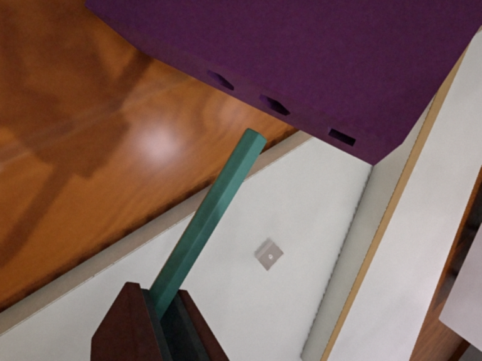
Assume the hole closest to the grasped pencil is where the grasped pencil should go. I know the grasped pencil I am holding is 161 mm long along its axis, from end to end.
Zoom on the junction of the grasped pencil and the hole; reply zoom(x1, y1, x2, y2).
zoom(190, 40, 360, 210)
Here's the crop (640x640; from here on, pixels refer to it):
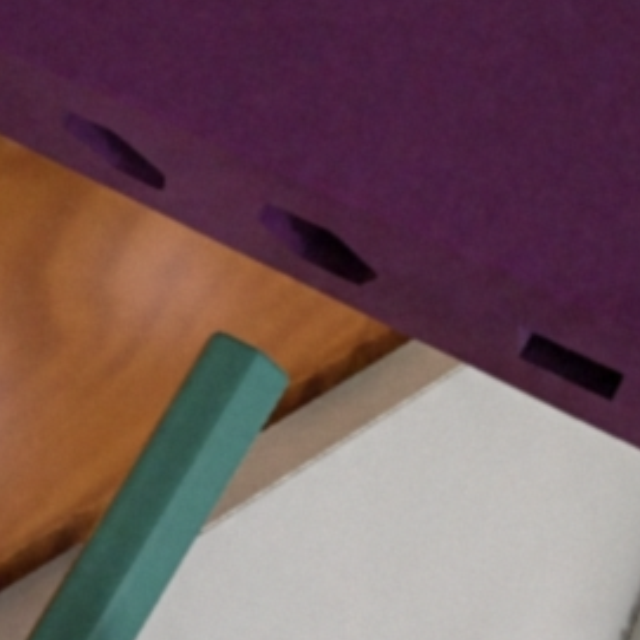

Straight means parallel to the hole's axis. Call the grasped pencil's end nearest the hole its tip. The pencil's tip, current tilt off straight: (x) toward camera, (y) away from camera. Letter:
y

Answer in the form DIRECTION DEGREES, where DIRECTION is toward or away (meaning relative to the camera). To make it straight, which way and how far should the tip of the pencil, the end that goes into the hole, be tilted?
toward 7.5

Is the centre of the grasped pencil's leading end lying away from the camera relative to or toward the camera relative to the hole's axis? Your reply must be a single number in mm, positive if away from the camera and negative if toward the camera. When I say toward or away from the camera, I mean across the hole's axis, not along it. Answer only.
-2.9

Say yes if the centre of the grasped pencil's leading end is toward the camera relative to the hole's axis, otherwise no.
Yes

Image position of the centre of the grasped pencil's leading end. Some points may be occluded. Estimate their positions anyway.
x=249, y=356

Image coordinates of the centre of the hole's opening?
x=315, y=246

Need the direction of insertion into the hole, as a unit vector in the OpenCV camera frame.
[0.51, -0.85, -0.10]

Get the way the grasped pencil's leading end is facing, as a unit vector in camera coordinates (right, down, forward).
[0.51, -0.86, 0.03]

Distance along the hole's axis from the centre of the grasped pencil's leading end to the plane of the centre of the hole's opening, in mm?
11.7 mm

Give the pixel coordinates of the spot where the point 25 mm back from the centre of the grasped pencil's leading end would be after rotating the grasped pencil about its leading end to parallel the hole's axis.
x=108, y=595

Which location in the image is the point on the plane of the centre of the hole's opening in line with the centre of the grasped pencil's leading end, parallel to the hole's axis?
x=319, y=238

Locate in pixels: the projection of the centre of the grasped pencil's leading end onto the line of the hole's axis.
x=249, y=359
